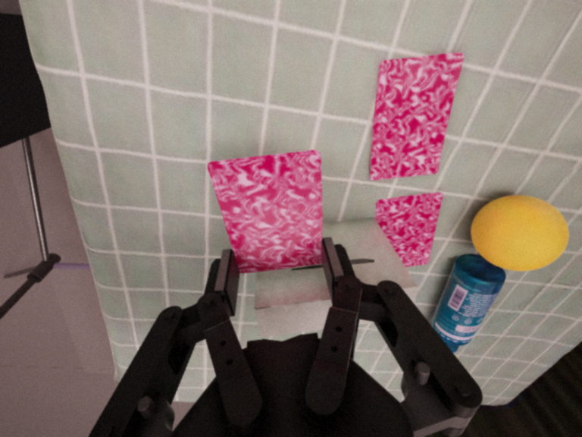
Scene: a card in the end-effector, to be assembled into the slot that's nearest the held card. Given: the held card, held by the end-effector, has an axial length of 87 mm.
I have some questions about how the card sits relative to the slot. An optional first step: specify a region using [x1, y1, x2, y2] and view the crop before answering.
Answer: [130, 10, 470, 350]
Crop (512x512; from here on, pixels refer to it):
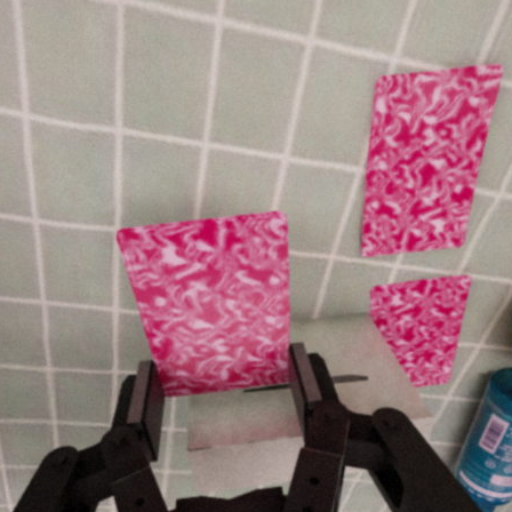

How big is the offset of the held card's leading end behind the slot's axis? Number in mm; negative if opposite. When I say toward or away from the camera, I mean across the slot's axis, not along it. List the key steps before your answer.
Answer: Leading end at [227, 390], slot at [304, 382]
Gap along the axis ≈ 11.7 mm
Pushed straight in, it lands at [230, 408]
Its miss has a component of 20.2 px toward the viewer
Scale that way ≈ 1.49 px/mm
Offset = 20.2 / 1.49 = 13.6 mm
Answer: -13.6

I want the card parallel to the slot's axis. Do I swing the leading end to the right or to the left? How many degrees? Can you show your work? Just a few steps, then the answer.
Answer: Leading end at [227, 390]
50 mm back along its center line: [214, 306]
If it were straight, that would be at [213, 297]
The difference has a component of 2.5 px to the right
At about 2.59 px/mm, that's 2.5 / 2.59 = 1.0 mm
Its tail end leans asin(1.0 / 50) = 1° that way, so its leading end points to the left
Answer: 1° right

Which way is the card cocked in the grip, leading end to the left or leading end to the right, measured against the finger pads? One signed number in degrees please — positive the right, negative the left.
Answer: 0

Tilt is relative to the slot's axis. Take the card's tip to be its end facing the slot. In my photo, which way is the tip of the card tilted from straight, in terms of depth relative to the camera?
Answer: Away from the camera

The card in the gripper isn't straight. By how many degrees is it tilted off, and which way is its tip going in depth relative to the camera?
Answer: 7°, tip away from the camera

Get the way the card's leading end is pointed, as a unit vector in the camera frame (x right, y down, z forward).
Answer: [0.07, 0.75, 0.65]
